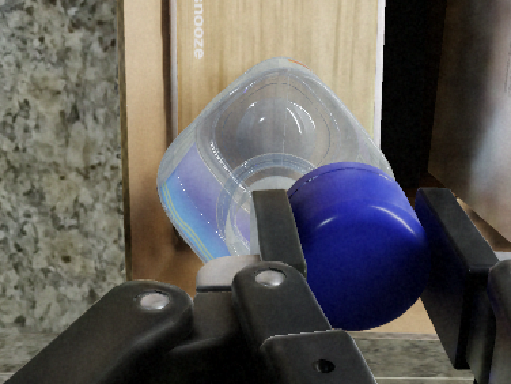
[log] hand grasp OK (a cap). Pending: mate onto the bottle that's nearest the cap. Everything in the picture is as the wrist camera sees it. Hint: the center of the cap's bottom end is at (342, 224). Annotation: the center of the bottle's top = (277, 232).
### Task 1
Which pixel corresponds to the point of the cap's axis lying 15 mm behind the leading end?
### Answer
(354, 257)
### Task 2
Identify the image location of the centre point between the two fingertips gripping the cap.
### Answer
(345, 227)
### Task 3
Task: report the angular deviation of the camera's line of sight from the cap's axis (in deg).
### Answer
29
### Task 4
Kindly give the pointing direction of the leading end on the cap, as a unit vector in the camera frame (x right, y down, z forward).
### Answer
[-0.05, -0.41, 0.91]
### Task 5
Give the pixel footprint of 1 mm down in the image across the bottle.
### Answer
4.0
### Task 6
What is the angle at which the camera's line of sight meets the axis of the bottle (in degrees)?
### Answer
14
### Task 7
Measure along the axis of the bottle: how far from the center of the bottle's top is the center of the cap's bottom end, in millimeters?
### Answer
Hard to tell from nearly end-on: probably 0 to 20 mm. A side view would help.
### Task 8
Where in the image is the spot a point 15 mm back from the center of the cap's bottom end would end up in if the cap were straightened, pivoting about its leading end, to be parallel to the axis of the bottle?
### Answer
(348, 241)
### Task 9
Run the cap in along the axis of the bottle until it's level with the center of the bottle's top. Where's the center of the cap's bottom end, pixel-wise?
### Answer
(337, 211)
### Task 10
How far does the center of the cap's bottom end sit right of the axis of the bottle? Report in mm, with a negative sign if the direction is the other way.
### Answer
14
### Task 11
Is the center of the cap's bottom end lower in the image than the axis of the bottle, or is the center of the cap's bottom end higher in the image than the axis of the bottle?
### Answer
Higher
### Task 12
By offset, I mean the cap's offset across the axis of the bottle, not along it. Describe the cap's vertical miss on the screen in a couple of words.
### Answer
Too far up
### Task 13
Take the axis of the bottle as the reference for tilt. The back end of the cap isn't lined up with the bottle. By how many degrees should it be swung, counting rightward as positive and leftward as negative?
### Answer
-5°
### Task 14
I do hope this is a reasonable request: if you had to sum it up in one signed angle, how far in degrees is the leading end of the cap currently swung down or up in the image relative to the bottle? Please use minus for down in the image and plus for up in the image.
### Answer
+13°
